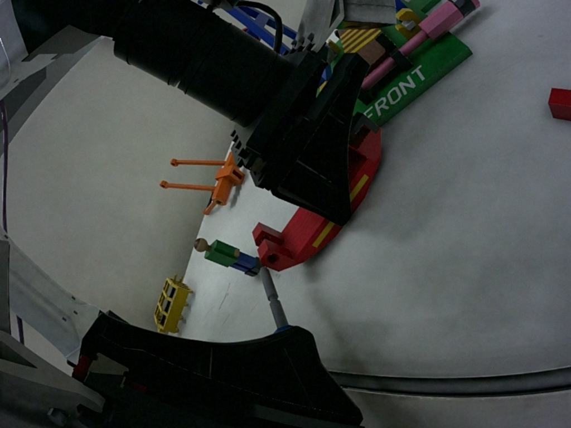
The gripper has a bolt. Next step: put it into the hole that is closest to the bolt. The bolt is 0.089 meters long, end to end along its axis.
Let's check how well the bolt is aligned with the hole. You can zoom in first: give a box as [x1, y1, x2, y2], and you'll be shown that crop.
[210, 200, 310, 300]
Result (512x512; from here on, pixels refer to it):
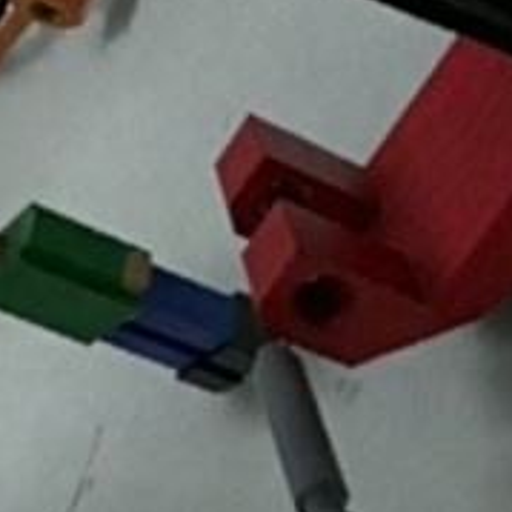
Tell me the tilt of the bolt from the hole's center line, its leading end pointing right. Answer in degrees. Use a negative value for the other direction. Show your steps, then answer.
Leading end at (273, 354)
30 mm back along its center line: (315, 481)
If it were straight, that would be at (315, 481)
The difference has a component of 0.2 px right
At about 7.08 px/mm, that's 0.2 / 7.08 = 0.0 mm
Its back end leans asin(0.0 / 30) = 0° that way
=> 0
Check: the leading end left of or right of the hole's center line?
left
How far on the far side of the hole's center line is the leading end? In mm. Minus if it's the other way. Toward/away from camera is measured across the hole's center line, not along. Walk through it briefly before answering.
Leading end at (273, 354), hole at (285, 205)
Gap along the axis ≈ 29.4 mm
Pushed straight in, it lands at (239, 250)
Its miss has a component of 27.2 px farther from the camera
Scale that way ≈ 4.78 px/mm
Offset = 27.2 / 4.78 = 5.7 mm
=> 5.7
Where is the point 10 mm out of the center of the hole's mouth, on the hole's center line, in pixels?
(297, 237)
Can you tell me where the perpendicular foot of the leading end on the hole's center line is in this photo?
(324, 306)
